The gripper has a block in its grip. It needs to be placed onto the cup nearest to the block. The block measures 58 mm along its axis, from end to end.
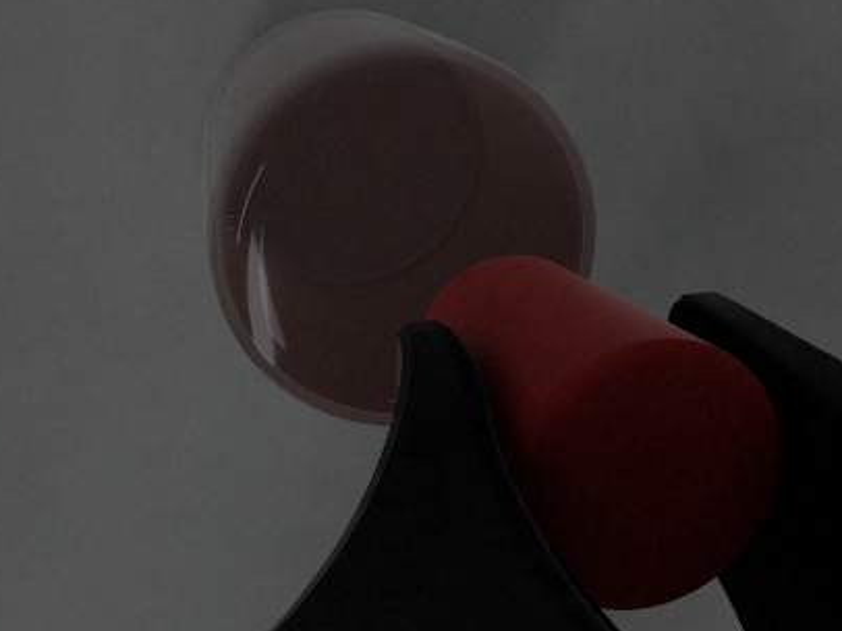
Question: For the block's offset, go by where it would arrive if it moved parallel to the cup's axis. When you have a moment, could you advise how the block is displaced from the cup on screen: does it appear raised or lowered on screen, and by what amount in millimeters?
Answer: Lowered, 14.0 mm

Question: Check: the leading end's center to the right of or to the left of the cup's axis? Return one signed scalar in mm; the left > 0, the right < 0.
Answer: -14.1

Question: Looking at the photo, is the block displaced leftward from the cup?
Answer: No

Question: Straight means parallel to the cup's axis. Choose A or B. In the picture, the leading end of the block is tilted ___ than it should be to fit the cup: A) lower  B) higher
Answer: A

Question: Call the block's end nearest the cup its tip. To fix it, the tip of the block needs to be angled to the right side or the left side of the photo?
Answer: It needs to be angled to the left side.

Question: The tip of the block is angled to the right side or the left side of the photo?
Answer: It is angled to the right side.

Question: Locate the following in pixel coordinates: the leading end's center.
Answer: (510, 347)

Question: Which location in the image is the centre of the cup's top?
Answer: (415, 253)

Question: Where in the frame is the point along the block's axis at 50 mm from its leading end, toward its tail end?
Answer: (625, 455)

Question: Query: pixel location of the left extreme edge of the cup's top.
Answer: (223, 257)

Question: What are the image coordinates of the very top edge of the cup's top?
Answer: (418, 62)

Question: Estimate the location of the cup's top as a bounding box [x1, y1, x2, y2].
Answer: [225, 64, 594, 426]

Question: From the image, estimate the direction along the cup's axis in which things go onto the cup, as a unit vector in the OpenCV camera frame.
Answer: [-0.07, -0.10, 0.99]

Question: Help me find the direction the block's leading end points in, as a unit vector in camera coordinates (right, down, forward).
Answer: [-0.03, 0.03, 1.00]

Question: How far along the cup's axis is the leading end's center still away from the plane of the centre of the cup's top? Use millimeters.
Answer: 3.4 mm

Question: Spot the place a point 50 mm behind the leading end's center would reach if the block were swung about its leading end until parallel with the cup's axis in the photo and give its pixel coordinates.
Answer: (635, 509)

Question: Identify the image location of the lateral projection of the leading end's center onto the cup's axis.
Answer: (419, 259)

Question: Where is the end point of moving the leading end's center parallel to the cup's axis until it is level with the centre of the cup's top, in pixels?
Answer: (504, 339)
